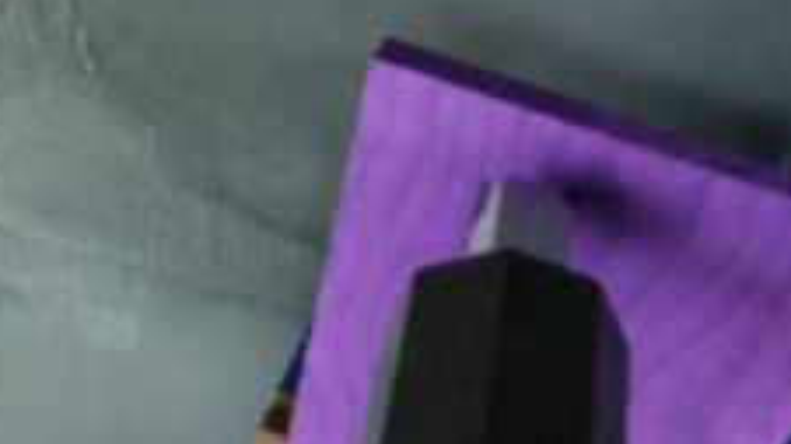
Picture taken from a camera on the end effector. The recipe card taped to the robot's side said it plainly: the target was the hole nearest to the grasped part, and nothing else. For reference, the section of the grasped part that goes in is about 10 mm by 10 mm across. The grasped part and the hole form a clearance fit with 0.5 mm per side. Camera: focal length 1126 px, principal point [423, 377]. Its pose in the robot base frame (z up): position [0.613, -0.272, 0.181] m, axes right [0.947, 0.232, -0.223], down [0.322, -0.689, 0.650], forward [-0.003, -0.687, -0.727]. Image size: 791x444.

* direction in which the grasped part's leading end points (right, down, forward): [0.14, -0.75, 0.65]
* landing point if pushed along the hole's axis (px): [527, 186]
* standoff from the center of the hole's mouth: 3.9 mm
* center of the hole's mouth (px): [516, 231]
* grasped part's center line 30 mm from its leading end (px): [501, 375]

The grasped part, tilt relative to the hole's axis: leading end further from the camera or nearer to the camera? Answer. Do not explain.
nearer

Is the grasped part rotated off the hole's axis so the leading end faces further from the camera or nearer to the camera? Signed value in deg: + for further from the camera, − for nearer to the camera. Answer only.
-6

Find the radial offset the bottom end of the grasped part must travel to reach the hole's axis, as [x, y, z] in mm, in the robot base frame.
[0.7, -7.3, 0.0]
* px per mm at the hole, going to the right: 7.4

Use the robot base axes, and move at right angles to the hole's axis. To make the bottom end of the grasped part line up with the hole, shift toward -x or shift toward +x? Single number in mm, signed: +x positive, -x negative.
+0.7

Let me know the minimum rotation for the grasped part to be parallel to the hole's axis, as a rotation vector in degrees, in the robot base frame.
[-6, -6, 0]

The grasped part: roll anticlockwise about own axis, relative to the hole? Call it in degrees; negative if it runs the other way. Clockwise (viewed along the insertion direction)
-8

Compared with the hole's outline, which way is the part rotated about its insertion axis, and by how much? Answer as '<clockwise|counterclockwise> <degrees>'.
clockwise 8

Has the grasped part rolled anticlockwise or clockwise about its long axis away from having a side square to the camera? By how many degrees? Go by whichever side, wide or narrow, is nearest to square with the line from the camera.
clockwise, 19°

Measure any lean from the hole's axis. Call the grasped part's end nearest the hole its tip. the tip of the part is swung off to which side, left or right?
left
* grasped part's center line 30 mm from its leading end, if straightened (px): [480, 348]

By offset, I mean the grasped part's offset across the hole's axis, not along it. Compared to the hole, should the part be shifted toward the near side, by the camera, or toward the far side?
Toward the far side, 7.4 mm.

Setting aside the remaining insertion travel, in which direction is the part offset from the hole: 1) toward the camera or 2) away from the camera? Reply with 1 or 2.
1
